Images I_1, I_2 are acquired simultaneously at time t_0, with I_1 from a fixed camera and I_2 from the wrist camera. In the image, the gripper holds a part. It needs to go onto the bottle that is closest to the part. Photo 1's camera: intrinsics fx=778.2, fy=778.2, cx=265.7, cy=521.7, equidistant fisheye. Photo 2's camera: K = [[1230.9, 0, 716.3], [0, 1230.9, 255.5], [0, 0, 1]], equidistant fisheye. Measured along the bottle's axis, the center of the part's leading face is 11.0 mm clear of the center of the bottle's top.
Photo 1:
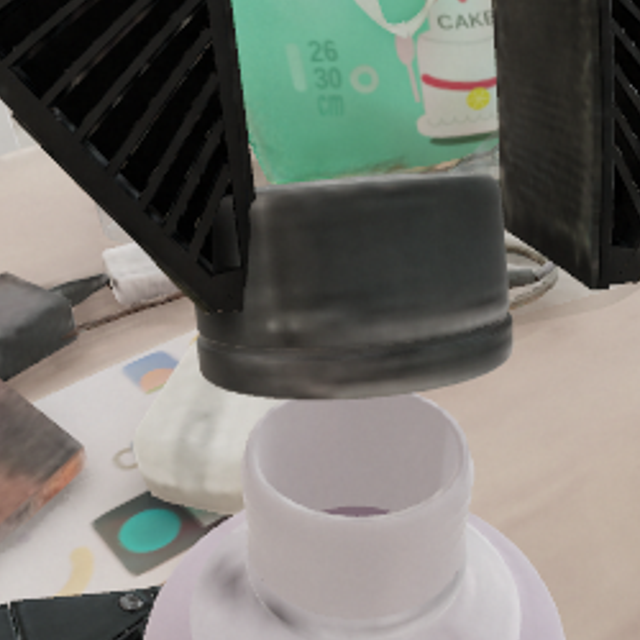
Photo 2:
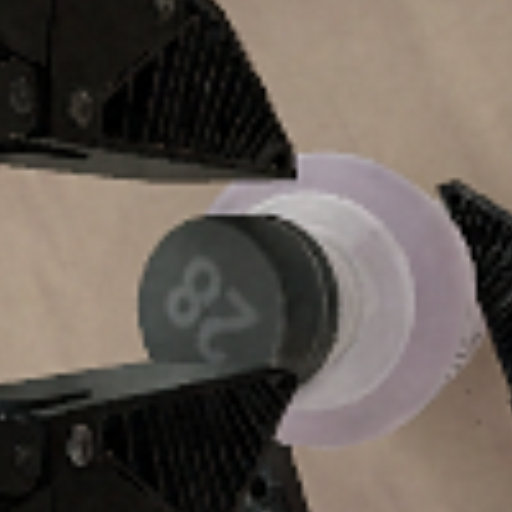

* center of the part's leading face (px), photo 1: (356, 355)
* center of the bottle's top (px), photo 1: (357, 445)
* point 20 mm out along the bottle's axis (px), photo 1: (356, 277)
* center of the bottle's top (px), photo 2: (279, 304)
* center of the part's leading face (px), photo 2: (263, 305)
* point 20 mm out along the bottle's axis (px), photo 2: (254, 307)
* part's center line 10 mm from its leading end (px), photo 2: (231, 308)
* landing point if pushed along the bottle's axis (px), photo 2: (276, 304)
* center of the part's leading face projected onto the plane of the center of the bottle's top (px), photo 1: (356, 442)
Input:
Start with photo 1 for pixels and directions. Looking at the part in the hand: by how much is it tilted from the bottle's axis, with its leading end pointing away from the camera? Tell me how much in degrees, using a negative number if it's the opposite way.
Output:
-19
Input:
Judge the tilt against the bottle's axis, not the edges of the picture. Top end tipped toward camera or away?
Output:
away
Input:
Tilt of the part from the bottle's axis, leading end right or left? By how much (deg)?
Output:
4° right
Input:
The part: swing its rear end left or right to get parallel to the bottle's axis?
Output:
right
